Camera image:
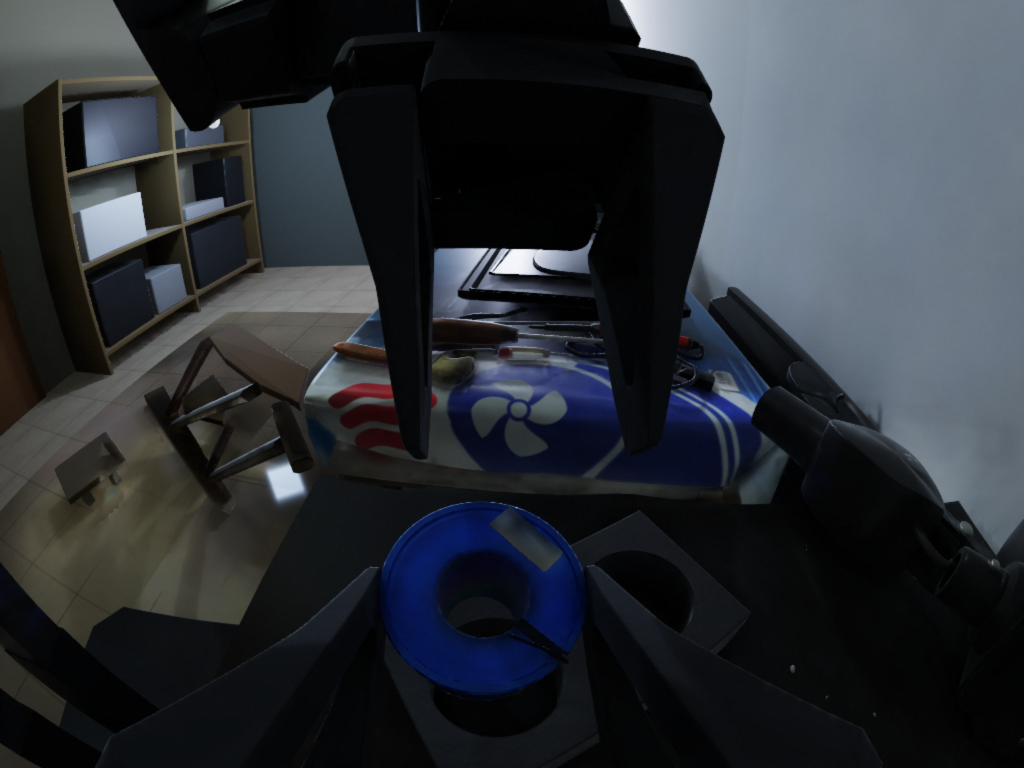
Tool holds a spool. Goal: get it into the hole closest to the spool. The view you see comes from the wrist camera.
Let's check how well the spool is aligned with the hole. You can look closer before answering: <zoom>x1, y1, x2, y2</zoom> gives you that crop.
<zoom>280, 388, 660, 768</zoom>
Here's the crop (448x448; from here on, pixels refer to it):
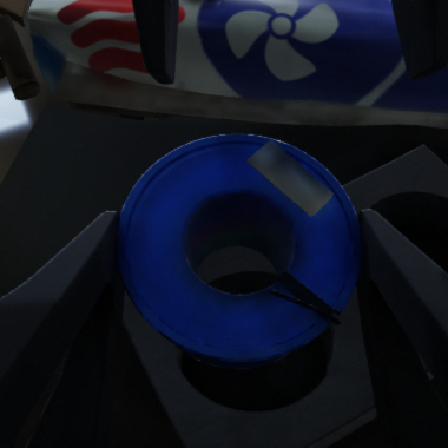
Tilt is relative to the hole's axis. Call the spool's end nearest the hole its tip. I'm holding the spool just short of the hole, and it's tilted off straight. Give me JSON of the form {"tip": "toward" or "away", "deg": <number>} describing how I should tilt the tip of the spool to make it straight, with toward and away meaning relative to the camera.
{"tip": "toward", "deg": 15}
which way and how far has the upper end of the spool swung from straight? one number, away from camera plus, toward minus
-15°
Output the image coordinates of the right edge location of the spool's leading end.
(324, 282)
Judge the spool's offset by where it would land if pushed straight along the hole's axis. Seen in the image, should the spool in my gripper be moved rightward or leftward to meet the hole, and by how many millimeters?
Rightward, 5.0 mm
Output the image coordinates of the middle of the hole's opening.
(254, 337)
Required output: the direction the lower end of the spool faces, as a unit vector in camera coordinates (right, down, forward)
[-0.07, 0.69, 0.72]
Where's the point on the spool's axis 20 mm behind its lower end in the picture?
(237, 266)
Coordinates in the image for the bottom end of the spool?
(236, 284)
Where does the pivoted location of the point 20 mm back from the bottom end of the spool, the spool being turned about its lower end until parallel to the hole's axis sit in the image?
(235, 246)
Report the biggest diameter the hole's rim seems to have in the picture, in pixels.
163
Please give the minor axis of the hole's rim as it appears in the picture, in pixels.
140
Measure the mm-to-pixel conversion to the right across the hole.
3.1
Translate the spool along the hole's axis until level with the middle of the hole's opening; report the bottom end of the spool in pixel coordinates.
(238, 335)
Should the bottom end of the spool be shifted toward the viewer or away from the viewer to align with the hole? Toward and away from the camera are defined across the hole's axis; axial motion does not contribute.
Toward
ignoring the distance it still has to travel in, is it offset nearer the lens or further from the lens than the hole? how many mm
further from the lens, 0.8 mm
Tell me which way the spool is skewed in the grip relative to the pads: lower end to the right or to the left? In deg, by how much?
2° left
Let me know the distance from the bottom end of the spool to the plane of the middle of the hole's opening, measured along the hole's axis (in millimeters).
37.3
